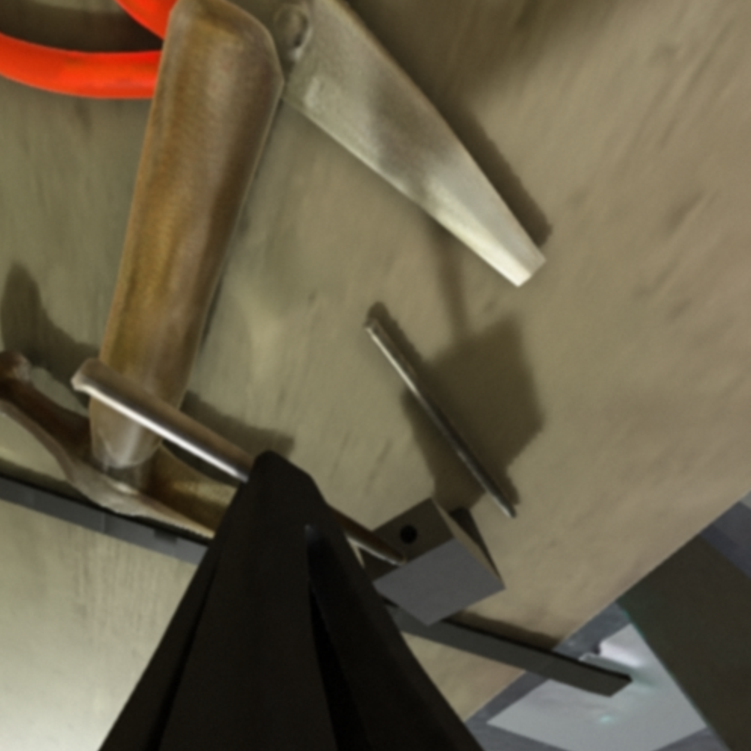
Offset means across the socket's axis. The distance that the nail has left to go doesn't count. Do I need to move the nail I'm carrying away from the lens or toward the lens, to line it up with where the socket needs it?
I need to move it away from the lens.

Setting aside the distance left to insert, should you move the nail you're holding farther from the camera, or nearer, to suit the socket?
Farther

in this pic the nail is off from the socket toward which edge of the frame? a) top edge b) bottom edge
b

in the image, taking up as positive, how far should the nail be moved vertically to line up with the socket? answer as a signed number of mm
+6.9 mm

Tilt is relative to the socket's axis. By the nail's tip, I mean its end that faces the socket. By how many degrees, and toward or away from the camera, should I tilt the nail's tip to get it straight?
5 degrees, toward the camera.

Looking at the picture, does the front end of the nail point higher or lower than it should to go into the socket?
higher

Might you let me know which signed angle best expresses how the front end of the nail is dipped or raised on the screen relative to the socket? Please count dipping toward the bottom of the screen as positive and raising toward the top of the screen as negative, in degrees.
-4°
